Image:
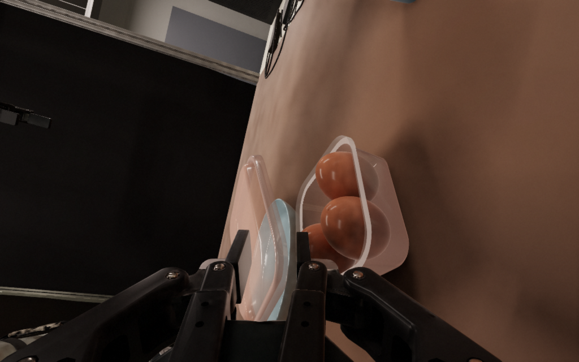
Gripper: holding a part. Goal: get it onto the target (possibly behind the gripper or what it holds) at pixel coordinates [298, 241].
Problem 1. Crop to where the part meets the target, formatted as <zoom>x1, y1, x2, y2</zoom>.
<zoom>100, 62, 400, 362</zoom>
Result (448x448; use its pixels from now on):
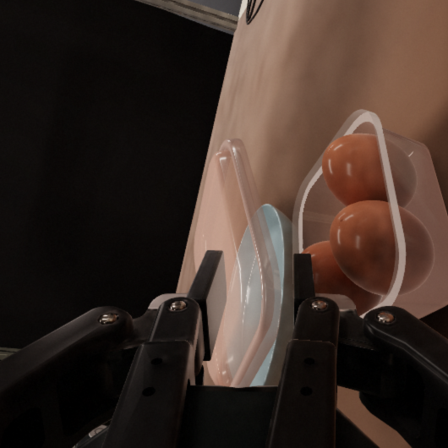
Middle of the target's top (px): (296, 268)
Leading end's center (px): (235, 264)
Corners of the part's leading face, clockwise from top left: (237, 119), (292, 311), (234, 412), (208, 241)
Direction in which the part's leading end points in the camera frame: [0.93, 0.02, 0.36]
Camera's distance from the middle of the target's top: 21.1 cm
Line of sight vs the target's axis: 69 degrees
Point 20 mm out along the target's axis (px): (259, 262)
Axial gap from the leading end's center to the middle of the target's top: 30.6 mm
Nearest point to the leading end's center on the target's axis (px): (238, 258)
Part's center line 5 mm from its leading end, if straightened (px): (226, 263)
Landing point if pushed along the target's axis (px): (293, 273)
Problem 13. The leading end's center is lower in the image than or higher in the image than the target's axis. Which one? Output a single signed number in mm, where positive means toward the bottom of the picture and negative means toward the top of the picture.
3.1
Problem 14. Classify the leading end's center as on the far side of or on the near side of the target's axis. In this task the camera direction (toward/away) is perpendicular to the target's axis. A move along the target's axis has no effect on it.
Far side
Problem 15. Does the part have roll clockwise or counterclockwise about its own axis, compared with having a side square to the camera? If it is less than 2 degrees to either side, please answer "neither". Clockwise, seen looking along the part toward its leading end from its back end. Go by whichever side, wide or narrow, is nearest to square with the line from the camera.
Counterclockwise
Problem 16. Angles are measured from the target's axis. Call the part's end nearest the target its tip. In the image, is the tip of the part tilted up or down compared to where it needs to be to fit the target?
up
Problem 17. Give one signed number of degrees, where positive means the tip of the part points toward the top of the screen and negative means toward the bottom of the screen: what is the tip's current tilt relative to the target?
12
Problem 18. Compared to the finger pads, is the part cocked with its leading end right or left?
Right
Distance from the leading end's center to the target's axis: 5.0 mm
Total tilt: 12 degrees
